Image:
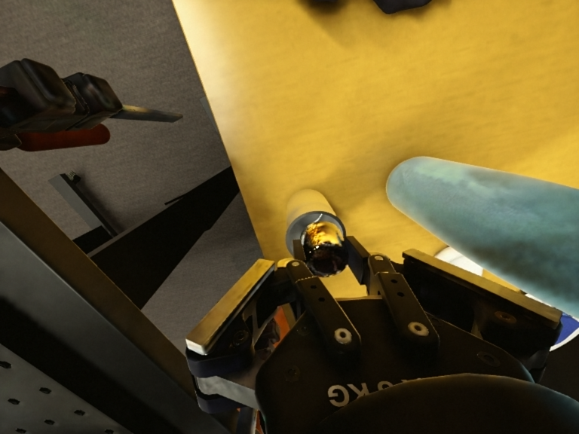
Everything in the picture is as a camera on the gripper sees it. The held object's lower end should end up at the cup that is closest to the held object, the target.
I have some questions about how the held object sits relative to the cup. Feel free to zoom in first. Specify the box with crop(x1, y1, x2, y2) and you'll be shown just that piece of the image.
crop(270, 160, 390, 280)
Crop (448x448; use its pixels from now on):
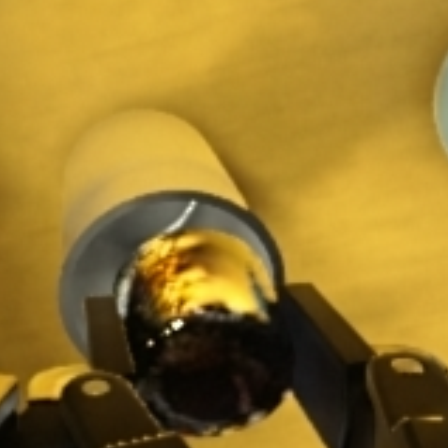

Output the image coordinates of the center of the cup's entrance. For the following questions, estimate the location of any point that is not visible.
[171, 292]

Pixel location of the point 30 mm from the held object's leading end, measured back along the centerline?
[209, 379]

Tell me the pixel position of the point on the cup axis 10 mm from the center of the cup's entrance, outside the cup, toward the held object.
[176, 313]

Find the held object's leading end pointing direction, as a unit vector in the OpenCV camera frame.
[-0.01, -0.53, 0.85]

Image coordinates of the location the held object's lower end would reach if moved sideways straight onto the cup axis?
[175, 308]

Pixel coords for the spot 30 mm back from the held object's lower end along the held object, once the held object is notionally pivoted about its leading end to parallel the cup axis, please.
[212, 362]

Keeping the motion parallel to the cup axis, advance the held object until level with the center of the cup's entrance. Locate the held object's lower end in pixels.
[184, 276]

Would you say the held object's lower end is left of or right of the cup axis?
Right

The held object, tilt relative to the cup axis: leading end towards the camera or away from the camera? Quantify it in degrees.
Towards, 8°

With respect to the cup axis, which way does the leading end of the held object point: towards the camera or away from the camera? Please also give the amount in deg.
Towards, 8°

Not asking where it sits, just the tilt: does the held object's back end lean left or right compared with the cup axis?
Left

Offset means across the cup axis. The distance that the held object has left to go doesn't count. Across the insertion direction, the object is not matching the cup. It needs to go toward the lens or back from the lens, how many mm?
Back from the lens, 3.5 mm.

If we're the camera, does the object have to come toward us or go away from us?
away from us

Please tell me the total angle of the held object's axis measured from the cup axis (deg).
9°
